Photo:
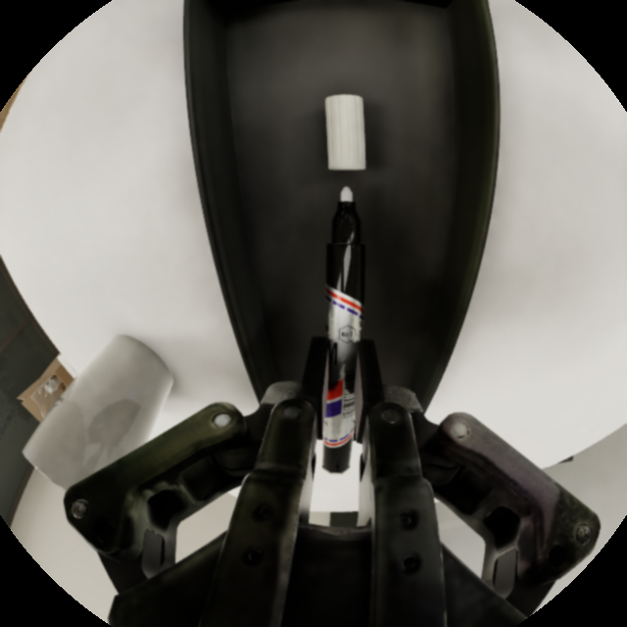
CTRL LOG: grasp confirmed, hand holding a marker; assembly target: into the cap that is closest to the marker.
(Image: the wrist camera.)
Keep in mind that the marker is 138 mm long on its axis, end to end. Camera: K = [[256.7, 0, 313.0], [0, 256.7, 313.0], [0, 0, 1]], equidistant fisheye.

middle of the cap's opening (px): (347, 169)
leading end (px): (346, 186)
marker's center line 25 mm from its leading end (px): (346, 253)
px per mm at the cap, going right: 2.7
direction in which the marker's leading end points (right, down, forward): [-0.01, -0.95, -0.30]
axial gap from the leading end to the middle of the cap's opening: 6.3 mm
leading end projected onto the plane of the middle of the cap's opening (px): (345, 169)
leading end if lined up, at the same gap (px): (347, 185)
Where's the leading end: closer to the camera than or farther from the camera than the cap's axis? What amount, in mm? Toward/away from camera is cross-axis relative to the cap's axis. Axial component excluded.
Unclear from this view: probably between 17.0 mm closer and 9.0 mm farther. I'd look again from closer, or from another side.
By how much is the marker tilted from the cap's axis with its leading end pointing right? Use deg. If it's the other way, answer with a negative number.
+1
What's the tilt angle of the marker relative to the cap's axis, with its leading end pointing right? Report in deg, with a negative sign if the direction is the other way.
+1
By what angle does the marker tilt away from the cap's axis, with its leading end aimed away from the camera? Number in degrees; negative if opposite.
+18
